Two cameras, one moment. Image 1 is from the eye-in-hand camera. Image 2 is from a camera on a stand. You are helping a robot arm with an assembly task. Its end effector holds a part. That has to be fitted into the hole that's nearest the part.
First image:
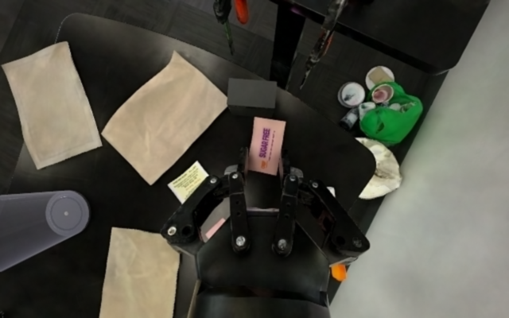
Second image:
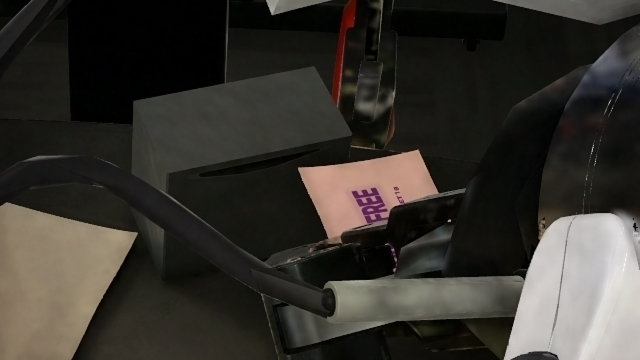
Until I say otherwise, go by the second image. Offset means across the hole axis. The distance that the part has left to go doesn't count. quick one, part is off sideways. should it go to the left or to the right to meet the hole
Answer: to the left
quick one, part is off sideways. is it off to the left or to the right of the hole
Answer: to the right
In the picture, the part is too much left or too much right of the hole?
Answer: Too much right
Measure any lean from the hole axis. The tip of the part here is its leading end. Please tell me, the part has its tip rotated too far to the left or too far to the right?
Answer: Too far to the right.
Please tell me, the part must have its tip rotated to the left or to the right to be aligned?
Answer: To the left.
